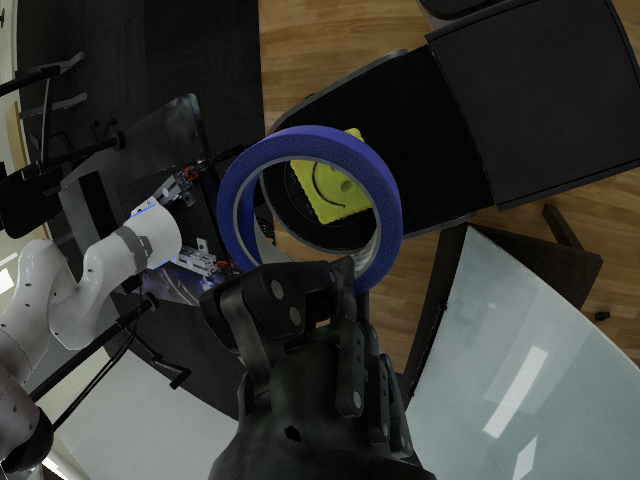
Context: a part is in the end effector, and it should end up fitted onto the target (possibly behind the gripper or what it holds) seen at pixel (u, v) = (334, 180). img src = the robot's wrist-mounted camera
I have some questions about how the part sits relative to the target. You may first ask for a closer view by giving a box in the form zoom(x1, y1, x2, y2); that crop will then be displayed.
zoom(190, 60, 460, 330)
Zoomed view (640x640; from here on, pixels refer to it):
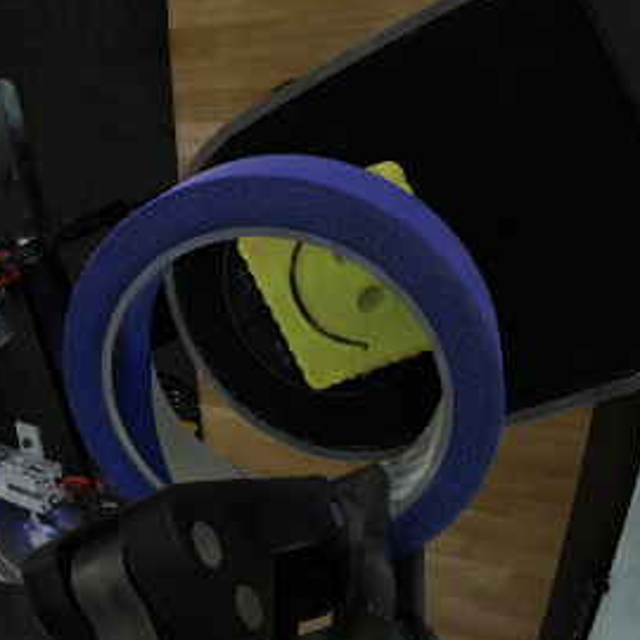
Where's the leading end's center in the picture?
(292, 358)
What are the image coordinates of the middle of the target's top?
(342, 285)
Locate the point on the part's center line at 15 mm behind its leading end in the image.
(278, 385)
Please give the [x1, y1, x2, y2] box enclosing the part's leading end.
[105, 155, 500, 521]
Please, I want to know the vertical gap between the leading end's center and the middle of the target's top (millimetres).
24
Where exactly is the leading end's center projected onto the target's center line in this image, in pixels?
(303, 312)
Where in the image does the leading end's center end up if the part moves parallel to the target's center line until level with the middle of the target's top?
(331, 327)
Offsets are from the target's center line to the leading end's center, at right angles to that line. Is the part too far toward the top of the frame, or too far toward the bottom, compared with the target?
Too far toward the bottom
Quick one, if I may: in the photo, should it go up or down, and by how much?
Up, 13 mm
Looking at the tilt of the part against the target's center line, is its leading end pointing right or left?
Left
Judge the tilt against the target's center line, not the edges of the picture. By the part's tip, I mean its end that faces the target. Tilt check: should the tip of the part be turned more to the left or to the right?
right
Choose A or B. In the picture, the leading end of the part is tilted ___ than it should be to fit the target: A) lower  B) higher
B
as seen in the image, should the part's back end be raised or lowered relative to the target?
it should be raised.
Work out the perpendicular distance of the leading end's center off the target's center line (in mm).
13
